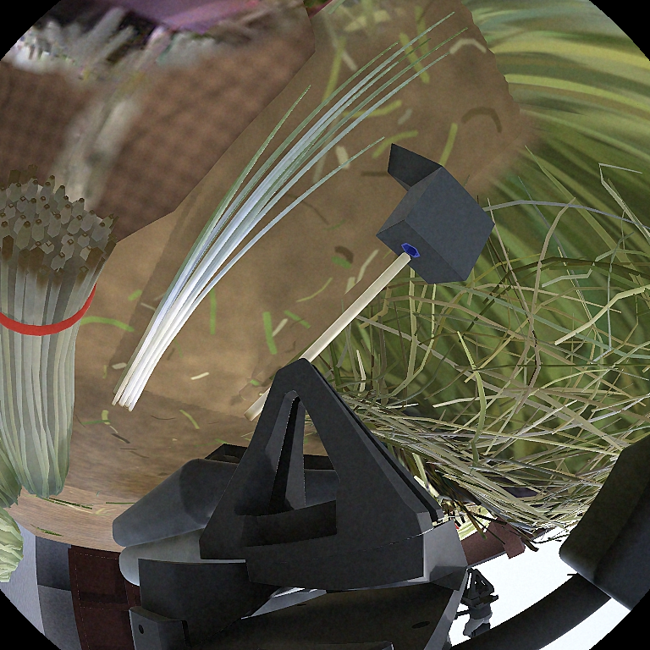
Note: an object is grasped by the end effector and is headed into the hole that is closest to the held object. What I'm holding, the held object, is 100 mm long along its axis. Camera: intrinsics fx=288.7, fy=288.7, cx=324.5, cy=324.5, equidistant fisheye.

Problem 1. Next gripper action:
Tilt the object's back end 9 deg right, pivoting on its leading end. Then guide it straight in.
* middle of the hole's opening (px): (410, 250)
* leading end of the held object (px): (406, 256)
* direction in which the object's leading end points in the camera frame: [0.70, -0.71, 0.06]
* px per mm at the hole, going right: 2.2
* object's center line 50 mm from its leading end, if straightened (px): (343, 347)
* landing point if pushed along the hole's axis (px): (410, 250)
